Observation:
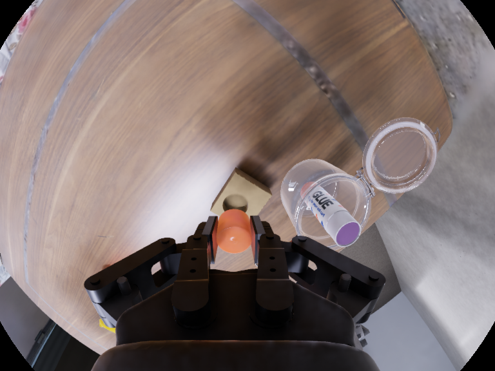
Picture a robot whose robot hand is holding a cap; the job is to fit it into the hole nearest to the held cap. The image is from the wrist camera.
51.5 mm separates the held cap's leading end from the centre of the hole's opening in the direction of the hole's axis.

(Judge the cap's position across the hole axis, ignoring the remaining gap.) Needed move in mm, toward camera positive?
-8.0 mm

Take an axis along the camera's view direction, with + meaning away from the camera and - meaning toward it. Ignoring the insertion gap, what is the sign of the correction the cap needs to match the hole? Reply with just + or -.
+

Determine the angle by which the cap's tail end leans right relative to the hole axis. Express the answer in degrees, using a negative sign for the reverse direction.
1
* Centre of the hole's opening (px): (235, 205)
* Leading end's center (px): (234, 223)
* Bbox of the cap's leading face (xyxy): [218, 209, 250, 236]
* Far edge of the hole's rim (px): (235, 217)
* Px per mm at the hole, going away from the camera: 0.8
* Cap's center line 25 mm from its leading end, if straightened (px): (233, 240)
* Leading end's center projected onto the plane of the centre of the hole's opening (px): (235, 199)
